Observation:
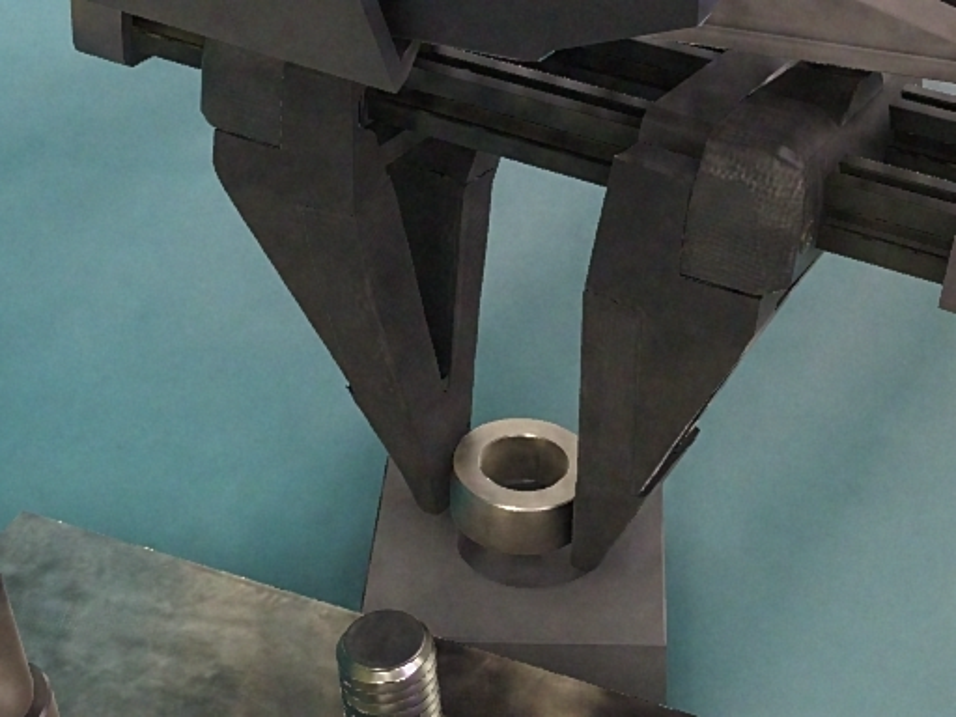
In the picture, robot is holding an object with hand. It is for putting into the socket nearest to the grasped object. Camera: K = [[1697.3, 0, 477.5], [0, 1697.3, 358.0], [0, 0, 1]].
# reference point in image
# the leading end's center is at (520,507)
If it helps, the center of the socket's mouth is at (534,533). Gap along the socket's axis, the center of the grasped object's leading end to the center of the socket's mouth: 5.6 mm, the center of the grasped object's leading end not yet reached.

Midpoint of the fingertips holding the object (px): (519,506)
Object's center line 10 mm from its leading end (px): (523,463)
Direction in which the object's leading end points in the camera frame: [-0.03, 0.81, 0.59]
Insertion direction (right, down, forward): [0.05, 0.80, 0.59]
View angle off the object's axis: 49 deg
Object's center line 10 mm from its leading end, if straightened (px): (518,464)
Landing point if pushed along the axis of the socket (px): (522,531)
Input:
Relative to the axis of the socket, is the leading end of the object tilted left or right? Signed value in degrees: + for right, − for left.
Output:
-5
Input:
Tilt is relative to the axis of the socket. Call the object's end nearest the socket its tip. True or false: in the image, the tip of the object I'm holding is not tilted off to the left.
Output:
False
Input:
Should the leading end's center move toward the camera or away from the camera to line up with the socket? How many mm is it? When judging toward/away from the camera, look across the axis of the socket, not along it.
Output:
Toward, 0.6 mm
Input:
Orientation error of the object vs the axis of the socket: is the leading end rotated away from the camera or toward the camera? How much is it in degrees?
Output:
0 deg
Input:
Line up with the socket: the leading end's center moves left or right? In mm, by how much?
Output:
Right, 2.1 mm
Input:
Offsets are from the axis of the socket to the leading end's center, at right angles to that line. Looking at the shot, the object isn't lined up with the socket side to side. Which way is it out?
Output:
Left
